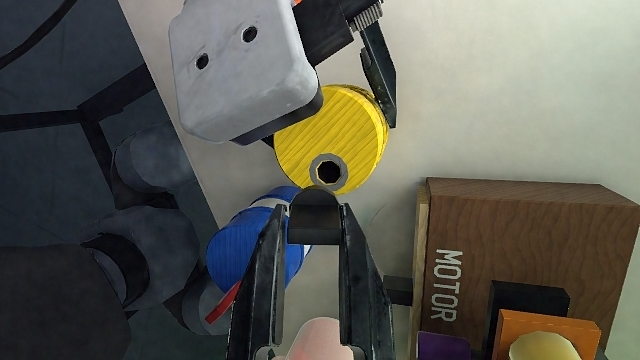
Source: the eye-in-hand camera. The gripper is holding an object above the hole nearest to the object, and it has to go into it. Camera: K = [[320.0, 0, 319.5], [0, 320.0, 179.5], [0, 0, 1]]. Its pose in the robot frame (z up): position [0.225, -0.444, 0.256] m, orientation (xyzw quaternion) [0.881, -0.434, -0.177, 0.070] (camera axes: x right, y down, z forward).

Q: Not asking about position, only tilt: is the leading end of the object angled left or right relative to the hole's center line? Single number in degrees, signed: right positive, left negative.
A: -14.2

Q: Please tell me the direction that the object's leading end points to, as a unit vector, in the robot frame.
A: [-0.10, 0.23, -0.97]

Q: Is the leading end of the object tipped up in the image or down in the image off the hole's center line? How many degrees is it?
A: Up, 2.9°

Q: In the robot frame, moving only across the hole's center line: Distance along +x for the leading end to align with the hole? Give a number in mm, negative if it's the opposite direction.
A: 3.7

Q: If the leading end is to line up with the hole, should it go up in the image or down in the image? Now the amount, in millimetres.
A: Up, 4.1 mm
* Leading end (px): (316, 193)
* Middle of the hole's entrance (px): (328, 172)
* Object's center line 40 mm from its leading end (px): (314, 233)
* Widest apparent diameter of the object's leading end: 21 px
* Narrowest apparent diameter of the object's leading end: 19 px
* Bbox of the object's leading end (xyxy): [305, 183, 326, 202]
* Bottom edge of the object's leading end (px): (316, 202)
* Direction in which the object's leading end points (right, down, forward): [0.01, -0.33, 0.94]
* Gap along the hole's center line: 24.0 mm
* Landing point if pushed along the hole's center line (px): (327, 179)
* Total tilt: 14.5°
